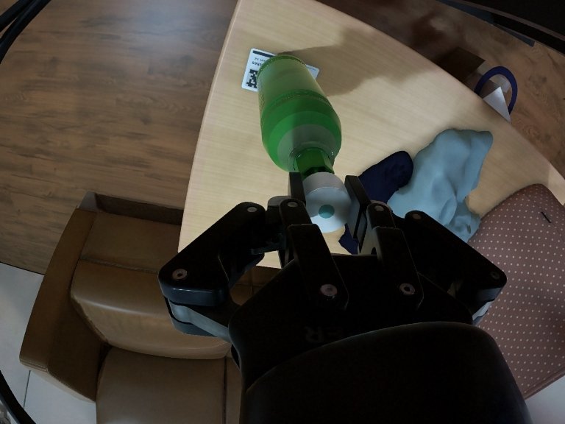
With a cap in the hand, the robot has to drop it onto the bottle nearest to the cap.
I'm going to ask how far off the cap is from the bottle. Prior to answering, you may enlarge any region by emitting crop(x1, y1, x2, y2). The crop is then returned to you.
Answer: crop(270, 140, 370, 240)
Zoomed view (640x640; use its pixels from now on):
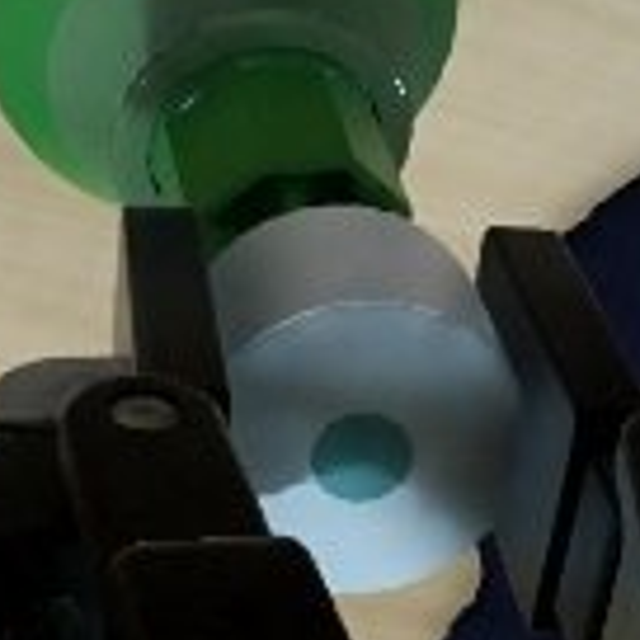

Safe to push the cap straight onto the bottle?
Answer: No. Swing the cap's tail end 14 degrees away from the viewer, pivoting on its leading end. Then guide it straight on.
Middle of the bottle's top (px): (298, 252)
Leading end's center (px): (330, 344)
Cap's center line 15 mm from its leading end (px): (352, 424)
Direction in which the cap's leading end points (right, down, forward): [-0.02, -0.53, 0.85]
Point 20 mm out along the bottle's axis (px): (339, 385)
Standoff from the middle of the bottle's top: 13.8 mm
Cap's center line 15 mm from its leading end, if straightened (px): (363, 454)
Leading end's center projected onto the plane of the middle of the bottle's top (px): (301, 255)
